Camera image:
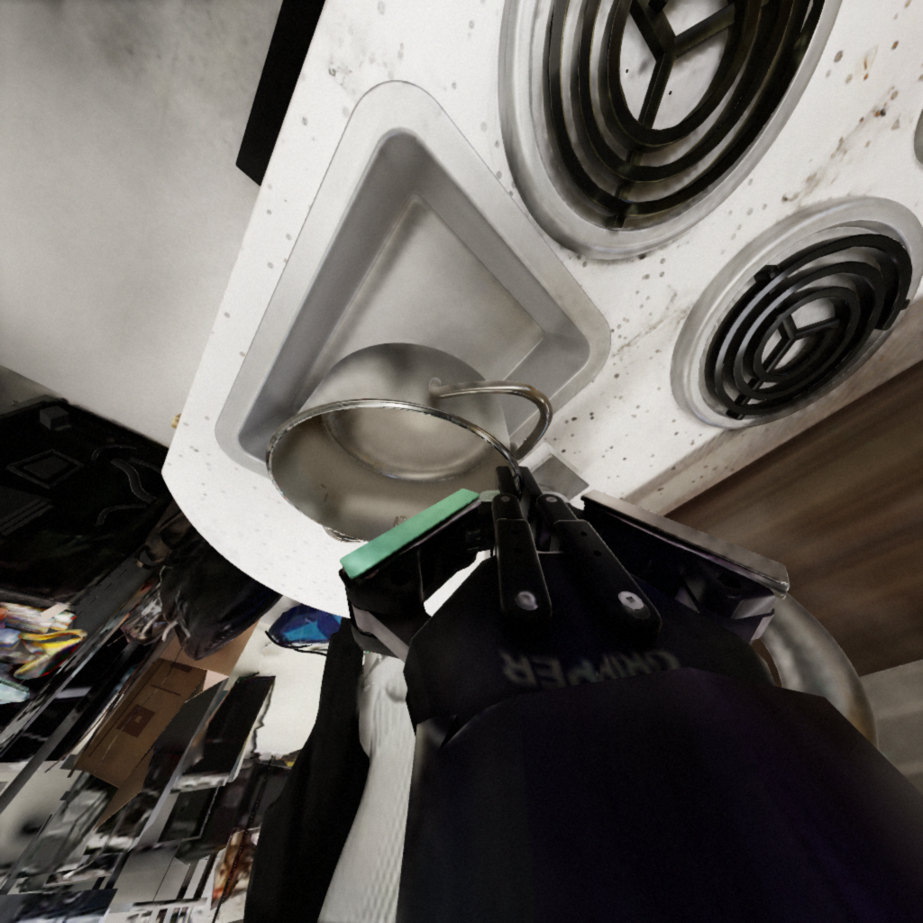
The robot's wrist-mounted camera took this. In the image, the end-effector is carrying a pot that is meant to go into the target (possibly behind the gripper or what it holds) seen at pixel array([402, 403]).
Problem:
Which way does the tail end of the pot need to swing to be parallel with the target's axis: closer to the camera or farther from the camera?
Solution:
Closer
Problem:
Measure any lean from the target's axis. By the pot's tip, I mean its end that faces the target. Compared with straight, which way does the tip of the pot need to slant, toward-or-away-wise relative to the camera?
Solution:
Away from the camera
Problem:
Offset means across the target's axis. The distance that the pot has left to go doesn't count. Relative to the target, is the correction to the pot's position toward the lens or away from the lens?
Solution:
Toward the lens
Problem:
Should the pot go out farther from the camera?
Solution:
No
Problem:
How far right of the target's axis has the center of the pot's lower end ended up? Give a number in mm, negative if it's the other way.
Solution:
+12
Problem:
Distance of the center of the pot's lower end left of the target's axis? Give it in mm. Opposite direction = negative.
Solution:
-12
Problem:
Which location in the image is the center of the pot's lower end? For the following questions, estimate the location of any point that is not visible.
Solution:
(415, 420)
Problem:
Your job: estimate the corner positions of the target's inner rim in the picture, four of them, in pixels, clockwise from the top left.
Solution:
(397, 110), (599, 352), (404, 534), (230, 446)
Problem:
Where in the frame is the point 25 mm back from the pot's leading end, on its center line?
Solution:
(410, 448)
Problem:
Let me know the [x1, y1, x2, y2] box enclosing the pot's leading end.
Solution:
[334, 347, 492, 468]
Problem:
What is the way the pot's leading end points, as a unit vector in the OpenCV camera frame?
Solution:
[0.02, -0.77, 0.64]
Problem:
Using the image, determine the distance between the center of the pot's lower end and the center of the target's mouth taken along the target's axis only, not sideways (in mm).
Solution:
18
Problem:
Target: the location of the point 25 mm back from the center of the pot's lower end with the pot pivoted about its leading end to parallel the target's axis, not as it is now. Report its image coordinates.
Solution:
(411, 439)
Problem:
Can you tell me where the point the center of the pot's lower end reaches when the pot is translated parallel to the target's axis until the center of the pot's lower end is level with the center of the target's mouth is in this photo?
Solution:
(417, 410)
